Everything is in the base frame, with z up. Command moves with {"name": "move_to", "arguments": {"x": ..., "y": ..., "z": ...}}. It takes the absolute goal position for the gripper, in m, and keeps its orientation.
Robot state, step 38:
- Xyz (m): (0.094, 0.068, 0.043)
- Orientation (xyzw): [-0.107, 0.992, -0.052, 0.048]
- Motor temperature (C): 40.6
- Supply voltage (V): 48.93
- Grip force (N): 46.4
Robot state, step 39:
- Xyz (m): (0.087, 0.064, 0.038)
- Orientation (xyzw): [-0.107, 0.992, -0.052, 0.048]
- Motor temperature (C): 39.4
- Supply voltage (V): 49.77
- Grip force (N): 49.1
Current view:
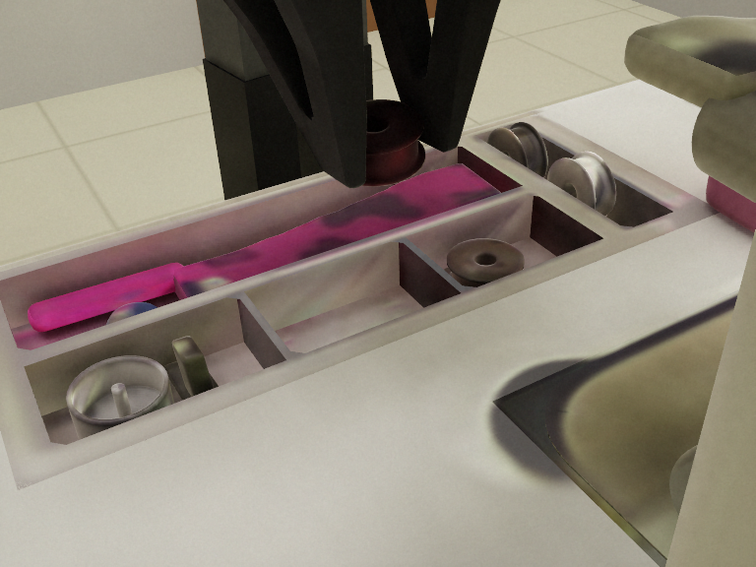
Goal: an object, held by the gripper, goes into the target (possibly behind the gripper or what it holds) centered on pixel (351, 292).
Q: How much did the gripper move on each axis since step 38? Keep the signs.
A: (-0.007, -0.004, -0.005)

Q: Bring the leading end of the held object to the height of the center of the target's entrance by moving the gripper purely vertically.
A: {"name": "move_to", "arguments": {"x": 0.087, "y": 0.064, "z": 0.002}}

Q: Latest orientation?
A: [-0.107, 0.992, -0.052, 0.048]
